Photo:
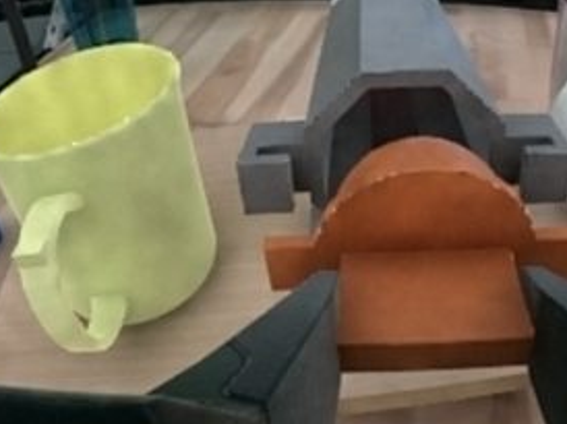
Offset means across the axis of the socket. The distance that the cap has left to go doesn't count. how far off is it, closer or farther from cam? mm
farther, 5.7 mm
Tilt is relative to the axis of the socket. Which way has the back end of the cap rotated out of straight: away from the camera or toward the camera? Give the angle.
Away from the camera, 3°
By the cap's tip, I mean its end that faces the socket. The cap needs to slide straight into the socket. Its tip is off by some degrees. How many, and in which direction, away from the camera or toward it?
3 degrees, toward the camera.
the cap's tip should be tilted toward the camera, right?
no
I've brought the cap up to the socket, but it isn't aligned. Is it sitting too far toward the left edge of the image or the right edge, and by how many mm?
The right edge, 1.6 mm
